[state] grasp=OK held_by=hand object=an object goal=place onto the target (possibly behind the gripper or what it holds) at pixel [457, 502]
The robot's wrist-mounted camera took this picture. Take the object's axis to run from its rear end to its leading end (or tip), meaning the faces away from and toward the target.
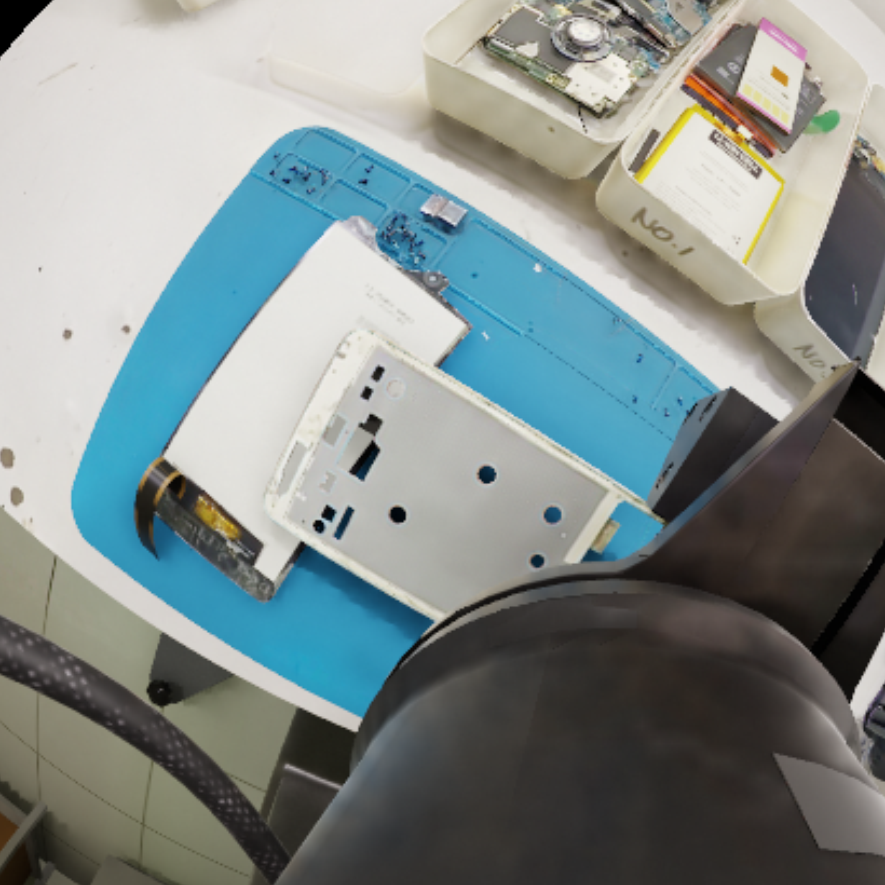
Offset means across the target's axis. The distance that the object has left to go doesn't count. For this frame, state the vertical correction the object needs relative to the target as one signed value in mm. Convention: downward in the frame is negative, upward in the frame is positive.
+6.6 mm
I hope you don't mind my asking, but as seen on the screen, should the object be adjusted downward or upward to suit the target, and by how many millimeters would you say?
Upward, 6.6 mm
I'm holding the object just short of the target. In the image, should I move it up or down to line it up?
up
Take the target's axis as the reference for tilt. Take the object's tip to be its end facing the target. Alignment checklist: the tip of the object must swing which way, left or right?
left
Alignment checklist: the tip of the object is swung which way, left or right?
right
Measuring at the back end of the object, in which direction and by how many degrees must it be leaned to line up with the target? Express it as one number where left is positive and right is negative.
-9°
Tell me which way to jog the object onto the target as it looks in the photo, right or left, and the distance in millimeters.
Left, 8.2 millimeters
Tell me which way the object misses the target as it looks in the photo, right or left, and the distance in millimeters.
Right, 8.2 millimeters
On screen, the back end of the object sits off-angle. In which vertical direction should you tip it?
Up
